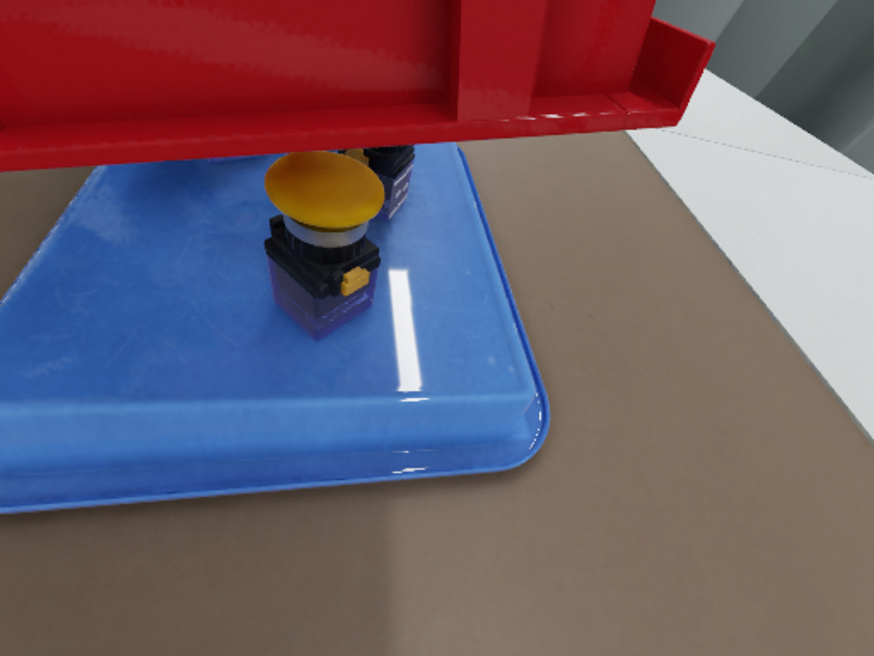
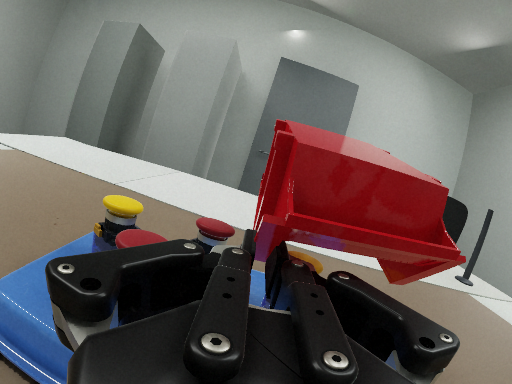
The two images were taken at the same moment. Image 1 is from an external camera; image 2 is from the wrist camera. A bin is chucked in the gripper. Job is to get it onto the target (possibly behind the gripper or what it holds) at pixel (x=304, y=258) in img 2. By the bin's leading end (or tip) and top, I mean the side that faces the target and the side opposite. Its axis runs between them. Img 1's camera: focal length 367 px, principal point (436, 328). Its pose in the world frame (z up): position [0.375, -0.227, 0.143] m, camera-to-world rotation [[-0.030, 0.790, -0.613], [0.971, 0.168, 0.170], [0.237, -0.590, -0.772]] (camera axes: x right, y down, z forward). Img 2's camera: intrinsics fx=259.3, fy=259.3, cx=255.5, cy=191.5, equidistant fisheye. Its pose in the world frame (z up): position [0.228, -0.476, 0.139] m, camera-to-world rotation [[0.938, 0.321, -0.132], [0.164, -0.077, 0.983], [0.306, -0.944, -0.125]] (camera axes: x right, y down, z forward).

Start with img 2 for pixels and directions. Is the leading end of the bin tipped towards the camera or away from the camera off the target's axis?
away
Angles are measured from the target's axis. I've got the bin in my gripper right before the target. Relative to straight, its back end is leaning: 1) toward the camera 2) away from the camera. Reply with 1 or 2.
1
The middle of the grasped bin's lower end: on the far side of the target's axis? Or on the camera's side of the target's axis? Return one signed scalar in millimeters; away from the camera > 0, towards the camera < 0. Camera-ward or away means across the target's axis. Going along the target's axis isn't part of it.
-3.3
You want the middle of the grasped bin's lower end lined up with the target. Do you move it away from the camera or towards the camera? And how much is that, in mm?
3.3 mm away
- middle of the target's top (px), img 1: (326, 176)
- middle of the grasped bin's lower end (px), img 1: (314, 59)
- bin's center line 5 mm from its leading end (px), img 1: (309, 36)
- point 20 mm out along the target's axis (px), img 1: (327, 115)
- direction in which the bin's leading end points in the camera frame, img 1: [0.00, 0.64, 0.77]
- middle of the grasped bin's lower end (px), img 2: (318, 225)
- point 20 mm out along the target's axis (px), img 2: (312, 238)
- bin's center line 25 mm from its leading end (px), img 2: (327, 199)
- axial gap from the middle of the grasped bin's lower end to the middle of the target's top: 33.7 mm
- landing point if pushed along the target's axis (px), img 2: (304, 259)
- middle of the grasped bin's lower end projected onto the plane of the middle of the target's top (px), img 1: (316, 174)
